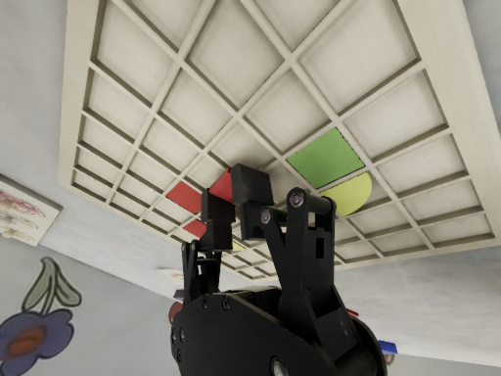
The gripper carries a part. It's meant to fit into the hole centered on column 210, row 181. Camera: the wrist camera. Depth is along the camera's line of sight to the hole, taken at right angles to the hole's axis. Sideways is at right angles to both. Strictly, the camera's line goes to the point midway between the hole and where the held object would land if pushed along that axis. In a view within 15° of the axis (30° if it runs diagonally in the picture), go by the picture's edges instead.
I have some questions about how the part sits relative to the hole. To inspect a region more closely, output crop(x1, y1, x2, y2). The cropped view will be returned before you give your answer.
crop(160, 70, 380, 290)
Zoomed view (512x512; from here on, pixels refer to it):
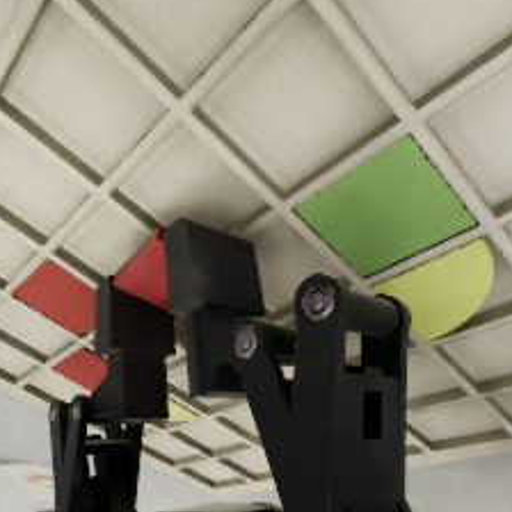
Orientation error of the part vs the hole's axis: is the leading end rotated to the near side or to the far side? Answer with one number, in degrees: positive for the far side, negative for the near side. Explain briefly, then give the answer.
Leading end at [181, 275]
10 mm back along its center line: [176, 311]
If it were straight, that would be at [171, 306]
The difference has a component of 3.7 px to the far side
At about 2.78 px/mm, that's 3.7 / 2.78 = 1.3 mm
Its back end leans asin(1.3 / 10) = 7° that way, so its leading end points to the near side
Answer: -7
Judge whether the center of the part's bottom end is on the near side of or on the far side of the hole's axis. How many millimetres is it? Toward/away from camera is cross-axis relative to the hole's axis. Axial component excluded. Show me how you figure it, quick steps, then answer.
Leading end at [181, 275], hole at [117, 260]
Gap along the axis ≈ 7.0 mm
Pushed straight in, it lands at [188, 255]
Its miss has a component of 30.7 px to the near side
Scale that way ≈ 2.66 px/mm
Offset = 30.7 / 2.66 = 11.5 mm
Answer: 11.5 mm to the near side
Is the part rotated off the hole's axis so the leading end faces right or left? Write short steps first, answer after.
Leading end at [181, 275]
10 mm back along its center line: [176, 311]
If it were straight, that would be at [171, 306]
The difference has a component of 6.6 px right
At about 4.44 px/mm, that's 6.6 / 4.44 = 1.5 mm
Its back end leans asin(1.5 / 10) = 9° that way, so its leading end points left
Answer: Left
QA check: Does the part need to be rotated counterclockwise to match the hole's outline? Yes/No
No
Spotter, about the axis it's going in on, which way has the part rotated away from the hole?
Counterclockwise
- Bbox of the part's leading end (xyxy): [111, 224, 257, 312]
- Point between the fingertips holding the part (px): [167, 272]
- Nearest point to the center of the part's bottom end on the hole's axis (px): [108, 278]
